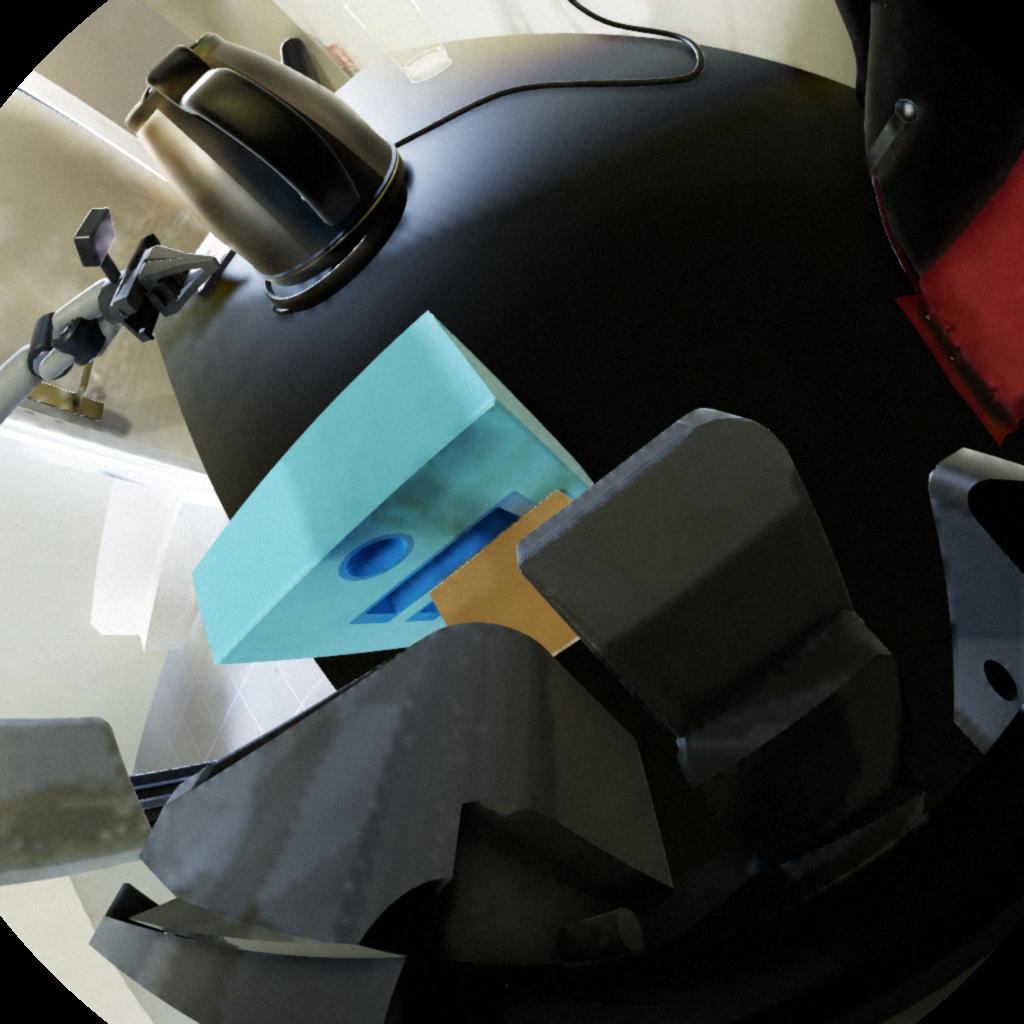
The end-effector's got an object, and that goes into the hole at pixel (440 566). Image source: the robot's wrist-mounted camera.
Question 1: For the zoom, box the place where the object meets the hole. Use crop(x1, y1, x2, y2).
crop(320, 440, 680, 800)
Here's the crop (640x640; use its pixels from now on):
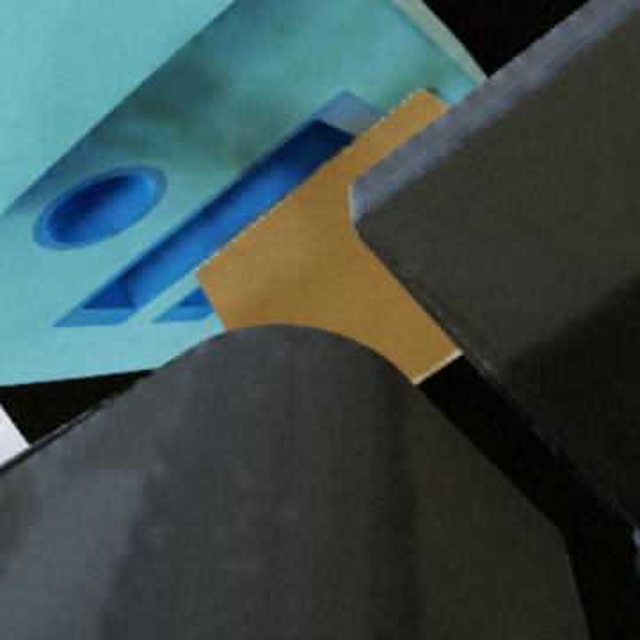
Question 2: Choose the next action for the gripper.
Move the object 17.1 mm left and 2.2 mm closer to the camera. Then guide it straight in.
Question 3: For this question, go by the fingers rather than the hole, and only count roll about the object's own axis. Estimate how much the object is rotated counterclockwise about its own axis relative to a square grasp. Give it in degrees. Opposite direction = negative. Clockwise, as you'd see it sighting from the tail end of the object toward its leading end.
2
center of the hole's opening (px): (214, 225)
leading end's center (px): (317, 188)
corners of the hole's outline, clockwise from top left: (79, 309), (316, 118), (357, 136), (136, 308)
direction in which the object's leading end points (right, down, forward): [-0.52, -0.77, 0.37]
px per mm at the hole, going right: 6.3
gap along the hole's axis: 2.5 mm
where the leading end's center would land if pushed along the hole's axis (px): (309, 175)
